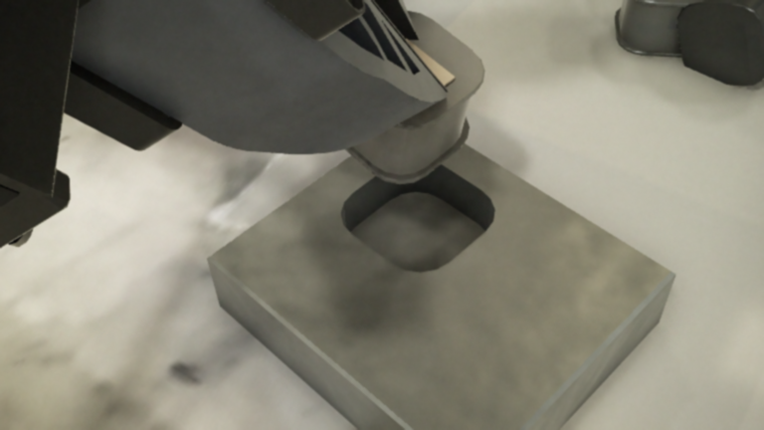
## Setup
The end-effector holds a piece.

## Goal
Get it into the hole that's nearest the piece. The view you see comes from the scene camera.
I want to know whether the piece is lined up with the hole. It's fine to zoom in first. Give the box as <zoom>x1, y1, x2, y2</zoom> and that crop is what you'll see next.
<zoom>220, 30, 530, 340</zoom>
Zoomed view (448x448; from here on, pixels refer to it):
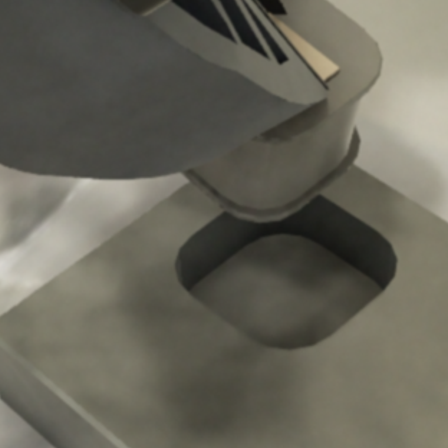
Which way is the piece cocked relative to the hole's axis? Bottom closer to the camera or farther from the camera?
farther
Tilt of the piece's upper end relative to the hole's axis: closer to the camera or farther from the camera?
closer
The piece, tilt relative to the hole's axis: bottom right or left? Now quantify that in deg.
left, 6.6°
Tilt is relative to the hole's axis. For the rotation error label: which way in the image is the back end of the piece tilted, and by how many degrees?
Right, 6.6°
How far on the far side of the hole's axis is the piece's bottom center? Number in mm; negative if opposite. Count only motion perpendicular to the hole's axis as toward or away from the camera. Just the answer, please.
3
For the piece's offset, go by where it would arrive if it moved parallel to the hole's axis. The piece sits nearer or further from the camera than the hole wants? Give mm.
Further, 3 mm.
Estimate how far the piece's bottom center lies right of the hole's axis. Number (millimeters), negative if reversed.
-4
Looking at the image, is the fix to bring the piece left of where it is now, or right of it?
The fix is to bring it right.
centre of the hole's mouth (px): (285, 262)
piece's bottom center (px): (257, 139)
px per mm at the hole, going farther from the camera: 4.5
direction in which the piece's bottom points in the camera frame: [-0.09, 0.53, 0.84]
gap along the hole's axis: 25 mm
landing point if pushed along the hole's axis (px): (259, 248)
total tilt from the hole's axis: 11.6°
